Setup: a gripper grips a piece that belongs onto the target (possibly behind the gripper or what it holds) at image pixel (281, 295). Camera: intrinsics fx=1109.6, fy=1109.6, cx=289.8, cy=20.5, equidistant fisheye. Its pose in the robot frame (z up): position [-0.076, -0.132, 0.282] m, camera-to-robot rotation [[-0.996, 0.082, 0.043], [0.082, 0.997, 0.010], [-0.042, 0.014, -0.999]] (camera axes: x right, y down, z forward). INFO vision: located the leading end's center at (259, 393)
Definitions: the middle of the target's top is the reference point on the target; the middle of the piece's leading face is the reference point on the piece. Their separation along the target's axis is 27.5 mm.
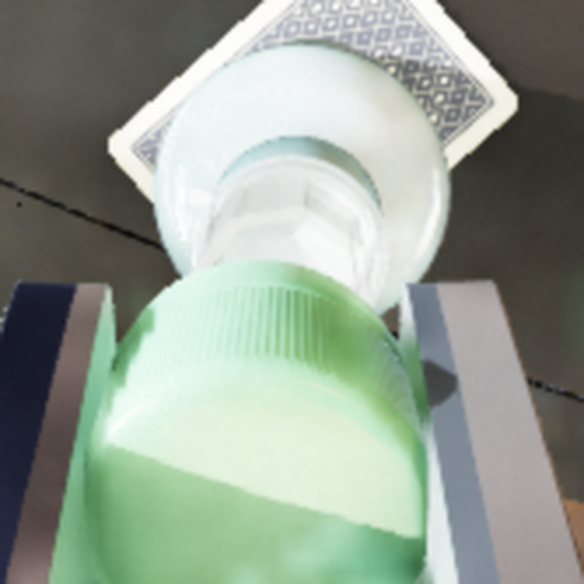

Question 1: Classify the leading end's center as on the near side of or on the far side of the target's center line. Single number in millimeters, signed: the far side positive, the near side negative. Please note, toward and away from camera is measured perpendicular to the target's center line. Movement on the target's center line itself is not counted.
+2

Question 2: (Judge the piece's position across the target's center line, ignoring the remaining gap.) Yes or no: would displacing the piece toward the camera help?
Yes

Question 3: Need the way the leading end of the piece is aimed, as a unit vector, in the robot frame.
[0.05, -0.09, -0.99]

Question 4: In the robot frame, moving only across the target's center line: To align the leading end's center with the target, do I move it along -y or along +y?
-y

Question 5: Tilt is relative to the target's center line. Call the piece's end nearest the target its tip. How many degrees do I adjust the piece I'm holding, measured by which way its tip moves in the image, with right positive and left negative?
4°

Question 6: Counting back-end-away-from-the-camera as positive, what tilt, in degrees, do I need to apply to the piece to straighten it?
-4 degrees

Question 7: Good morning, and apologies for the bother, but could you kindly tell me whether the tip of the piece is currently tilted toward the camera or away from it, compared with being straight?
Toward
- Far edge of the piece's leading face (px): (234, 514)
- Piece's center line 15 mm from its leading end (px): (258, 477)
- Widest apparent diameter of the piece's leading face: 289 px
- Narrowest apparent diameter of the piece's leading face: 257 px
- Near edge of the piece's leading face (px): (286, 260)
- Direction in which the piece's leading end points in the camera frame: [-0.02, -0.10, 1.00]
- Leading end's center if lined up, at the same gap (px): (265, 377)
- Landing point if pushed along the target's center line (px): (276, 308)
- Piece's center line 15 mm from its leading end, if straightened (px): (245, 462)
